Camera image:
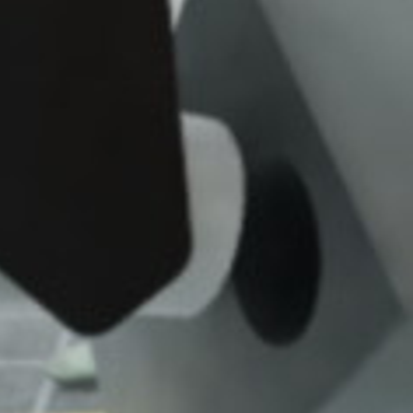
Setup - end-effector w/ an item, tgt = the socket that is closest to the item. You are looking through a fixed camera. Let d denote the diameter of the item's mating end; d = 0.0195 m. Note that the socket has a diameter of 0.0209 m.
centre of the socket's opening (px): (268, 249)
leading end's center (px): (196, 217)
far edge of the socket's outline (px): (227, 250)
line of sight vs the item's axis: 66°
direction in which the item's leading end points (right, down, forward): [0.87, 0.13, 0.48]
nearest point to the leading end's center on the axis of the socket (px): (189, 255)
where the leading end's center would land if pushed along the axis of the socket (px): (278, 212)
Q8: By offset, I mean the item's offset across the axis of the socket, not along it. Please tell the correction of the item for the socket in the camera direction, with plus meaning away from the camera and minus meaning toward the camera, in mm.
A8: +2.6 mm
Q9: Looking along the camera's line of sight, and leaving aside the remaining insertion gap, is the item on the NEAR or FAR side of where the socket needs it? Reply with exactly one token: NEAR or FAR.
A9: NEAR
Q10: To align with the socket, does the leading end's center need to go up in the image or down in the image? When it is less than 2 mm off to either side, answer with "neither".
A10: down
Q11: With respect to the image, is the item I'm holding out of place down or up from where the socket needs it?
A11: up
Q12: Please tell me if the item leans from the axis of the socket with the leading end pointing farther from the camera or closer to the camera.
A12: farther
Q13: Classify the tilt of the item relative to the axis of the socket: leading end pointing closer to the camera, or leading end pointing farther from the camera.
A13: farther
